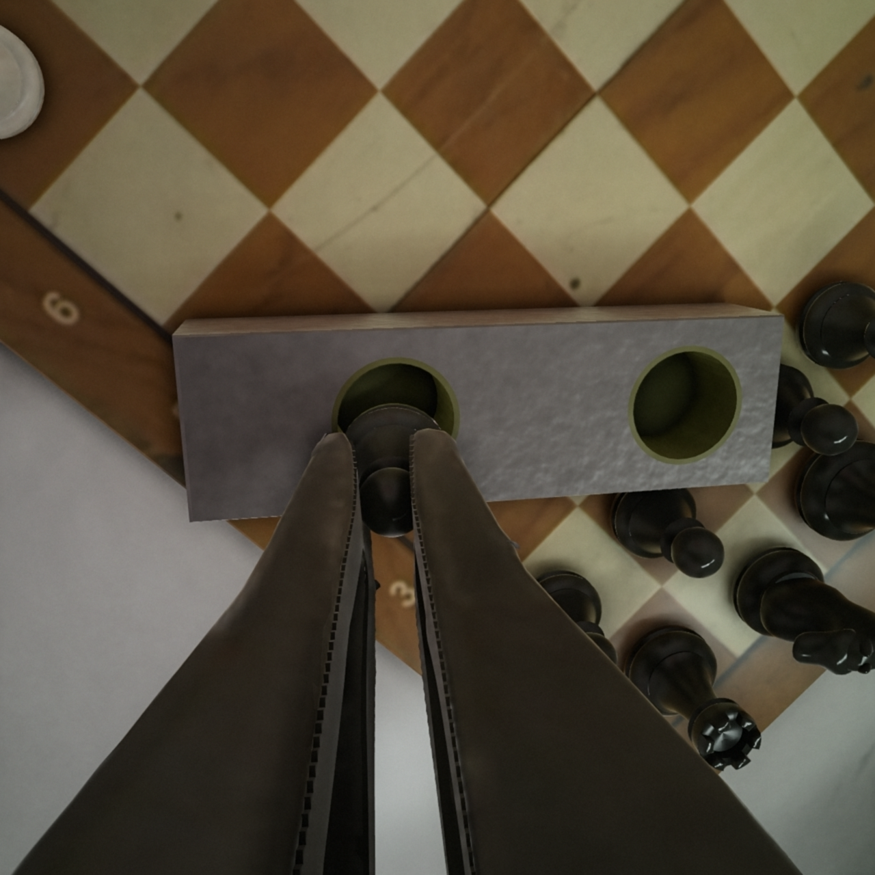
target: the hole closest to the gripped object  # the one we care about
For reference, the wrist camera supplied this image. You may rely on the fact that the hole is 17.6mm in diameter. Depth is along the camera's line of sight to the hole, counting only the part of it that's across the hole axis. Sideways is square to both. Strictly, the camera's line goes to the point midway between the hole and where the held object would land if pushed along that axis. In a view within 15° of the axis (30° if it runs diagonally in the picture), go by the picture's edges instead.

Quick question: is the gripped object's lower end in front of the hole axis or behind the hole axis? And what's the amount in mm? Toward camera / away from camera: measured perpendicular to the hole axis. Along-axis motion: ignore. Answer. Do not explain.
3.0 mm behind
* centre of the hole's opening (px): (396, 421)
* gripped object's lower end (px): (394, 455)
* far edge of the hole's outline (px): (421, 471)
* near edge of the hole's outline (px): (370, 369)
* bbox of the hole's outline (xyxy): [337, 363, 454, 477]
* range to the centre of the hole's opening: 12.6 cm
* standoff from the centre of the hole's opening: 5.0 mm
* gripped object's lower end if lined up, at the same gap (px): (401, 429)
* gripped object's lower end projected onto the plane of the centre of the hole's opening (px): (390, 445)
